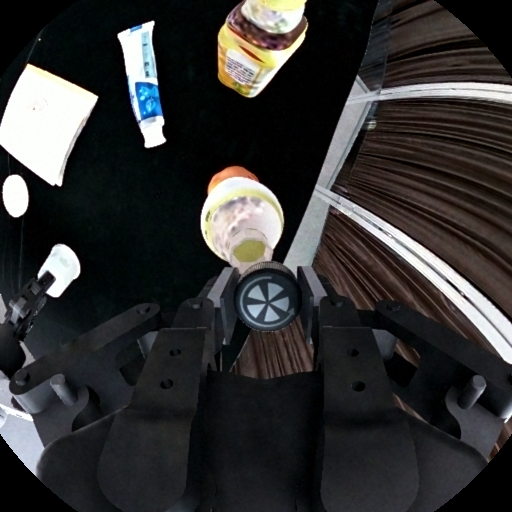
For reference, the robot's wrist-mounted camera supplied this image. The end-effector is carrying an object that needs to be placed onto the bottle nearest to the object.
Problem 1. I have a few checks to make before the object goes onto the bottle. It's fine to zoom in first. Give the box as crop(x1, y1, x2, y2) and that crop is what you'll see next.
crop(180, 220, 320, 360)
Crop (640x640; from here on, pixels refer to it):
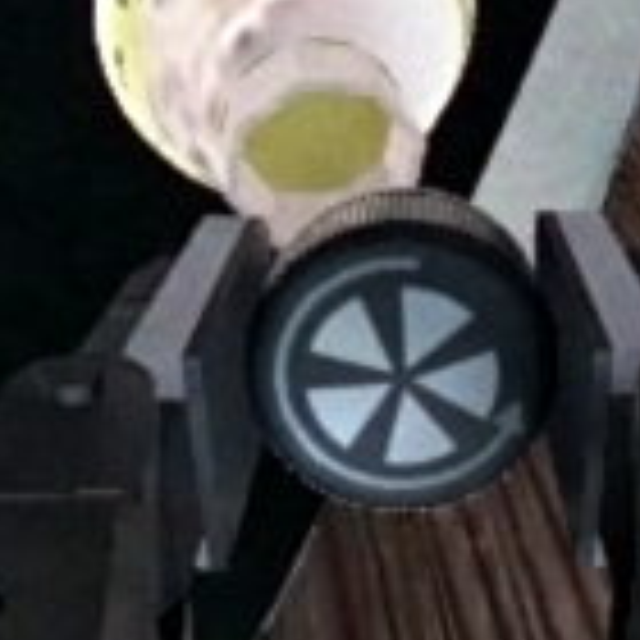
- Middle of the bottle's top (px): (324, 170)
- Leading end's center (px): (402, 323)
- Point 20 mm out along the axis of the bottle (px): (349, 262)
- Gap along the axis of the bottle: 20.9 mm
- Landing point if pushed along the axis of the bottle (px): (370, 224)
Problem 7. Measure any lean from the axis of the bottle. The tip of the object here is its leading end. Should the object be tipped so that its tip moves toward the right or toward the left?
Its tip should move toward the left.
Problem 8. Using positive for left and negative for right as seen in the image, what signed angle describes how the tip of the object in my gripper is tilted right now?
-7°
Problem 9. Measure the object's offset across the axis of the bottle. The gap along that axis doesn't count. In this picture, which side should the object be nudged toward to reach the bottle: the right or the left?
It should be nudged toward the left.
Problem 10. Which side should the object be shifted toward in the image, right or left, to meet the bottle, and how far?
Left, 3.7 mm
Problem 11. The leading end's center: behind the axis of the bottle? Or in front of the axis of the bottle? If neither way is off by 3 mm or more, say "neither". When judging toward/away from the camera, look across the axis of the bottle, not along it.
Behind
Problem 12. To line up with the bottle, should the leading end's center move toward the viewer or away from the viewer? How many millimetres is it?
Toward, 9.7 mm
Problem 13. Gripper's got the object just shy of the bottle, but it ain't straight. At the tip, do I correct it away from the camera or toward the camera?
Toward
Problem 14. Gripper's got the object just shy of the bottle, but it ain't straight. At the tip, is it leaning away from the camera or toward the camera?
Away
